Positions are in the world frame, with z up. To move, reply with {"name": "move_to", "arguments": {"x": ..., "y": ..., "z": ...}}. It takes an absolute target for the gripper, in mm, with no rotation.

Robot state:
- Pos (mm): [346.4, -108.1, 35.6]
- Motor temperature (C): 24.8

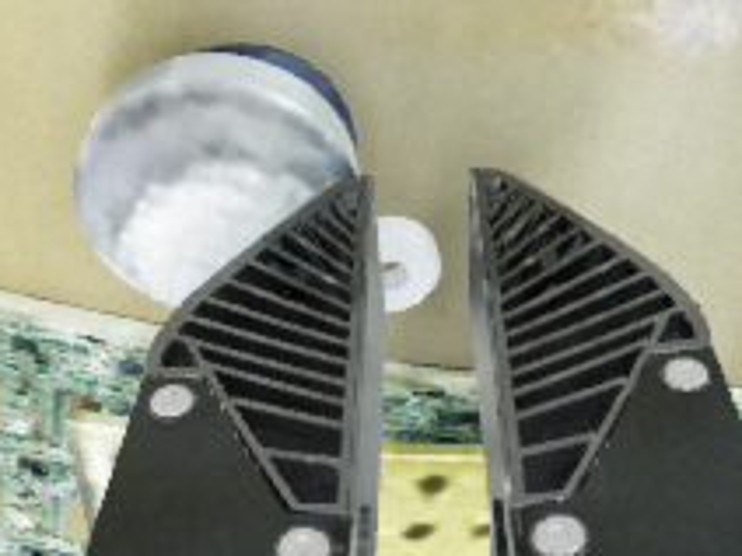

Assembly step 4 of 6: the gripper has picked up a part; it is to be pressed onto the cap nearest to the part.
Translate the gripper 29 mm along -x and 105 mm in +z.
{"name": "move_to", "arguments": {"x": 317.4, "y": -108.1, "z": 140.6}}
